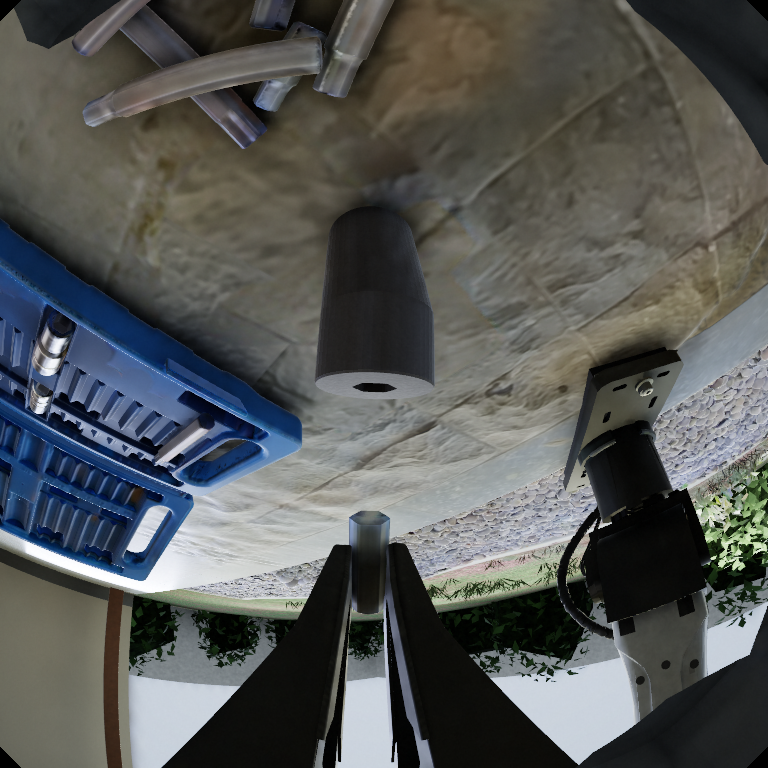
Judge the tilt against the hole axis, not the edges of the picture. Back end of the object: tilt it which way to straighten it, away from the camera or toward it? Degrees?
Toward the camera, 14°
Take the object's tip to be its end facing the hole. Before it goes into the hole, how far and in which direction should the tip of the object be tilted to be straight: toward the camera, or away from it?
14° away from the camera
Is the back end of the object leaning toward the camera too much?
No
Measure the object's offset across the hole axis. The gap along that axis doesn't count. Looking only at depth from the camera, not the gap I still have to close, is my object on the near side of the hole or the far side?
It's on the far side.
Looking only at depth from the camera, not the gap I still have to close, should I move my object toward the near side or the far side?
Toward the near side.
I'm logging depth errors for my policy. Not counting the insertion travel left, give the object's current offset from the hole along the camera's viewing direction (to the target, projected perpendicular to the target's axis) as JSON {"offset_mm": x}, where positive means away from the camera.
{"offset_mm": 2.0}
